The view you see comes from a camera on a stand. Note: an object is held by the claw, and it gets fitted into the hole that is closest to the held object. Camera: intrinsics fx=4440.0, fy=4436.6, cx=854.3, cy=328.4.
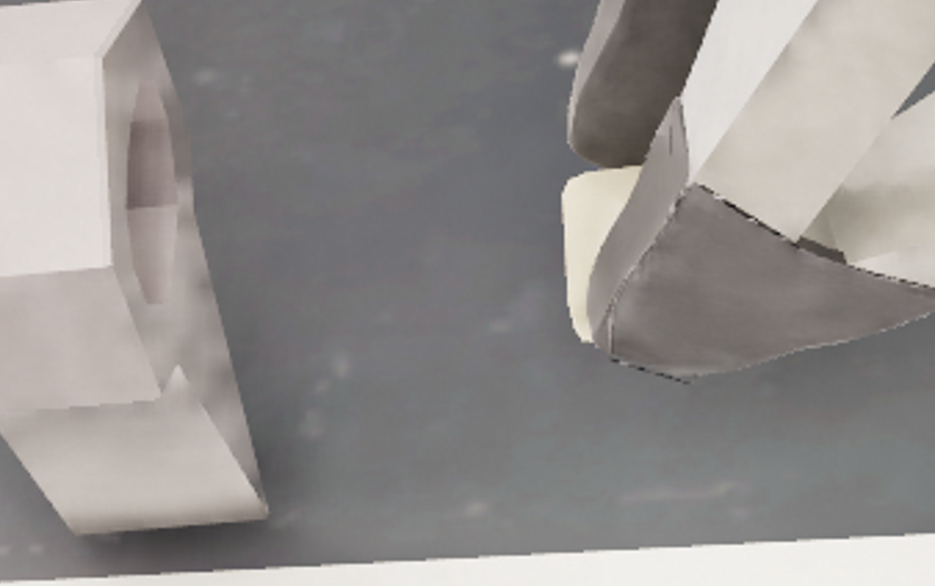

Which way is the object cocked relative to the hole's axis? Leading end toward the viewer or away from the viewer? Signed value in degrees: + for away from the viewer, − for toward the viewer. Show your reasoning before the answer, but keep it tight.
If it were straight, the object would be seen about 82° from end-on
It's seen about 85° from end-on
Its back end leans 85 - 82 = 3° away from the viewer, so its leading end points toward the viewer
Final answer: -3

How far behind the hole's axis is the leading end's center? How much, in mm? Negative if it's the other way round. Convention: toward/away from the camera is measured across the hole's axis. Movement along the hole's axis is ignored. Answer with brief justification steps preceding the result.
Leading end at [568, 261], hole at [152, 195]
Gap along the axis ≈ 32.6 mm
Pushed straight in, it lands at [170, 296]
Its miss has a component of 8.9 px away from the viewer
Scale that way ≈ 2.88 px/mm
Offset = 8.9 / 2.88 = 3.1 mm
Final answer: 3.1

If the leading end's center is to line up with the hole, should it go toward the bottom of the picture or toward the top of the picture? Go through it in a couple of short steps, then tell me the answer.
Leading end at [568, 261], hole at [152, 195]
Gap along the axis ≈ 32.6 mm
Pushed straight in, it lands at [170, 296]
Its miss has a component of 103.0 px toward the bottom of the picture
Scale that way ≈ 12.41 px/mm
Offset = 103.0 / 12.41 = 8.3 mm
Final answer: up

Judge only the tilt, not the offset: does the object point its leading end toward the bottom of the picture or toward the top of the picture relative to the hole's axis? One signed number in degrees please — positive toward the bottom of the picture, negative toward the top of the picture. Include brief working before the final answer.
Leading end at [568, 261]
10 mm back along its center line: [691, 245]
If it were straight, that would be at [691, 250]
The difference has a component of 5.6 px toward the top of the picture
At about 12.46 px/mm, that's 5.6 / 12.46 = 0.4 mm
Its back end leans asin(0.4 / 10) = 2° that way, so its leading end points toward the bottom of the picture
Final answer: 2
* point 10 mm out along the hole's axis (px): [274, 184]
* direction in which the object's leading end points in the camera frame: [-0.99, 0.13, 0.03]
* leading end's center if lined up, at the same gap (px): [553, 158]
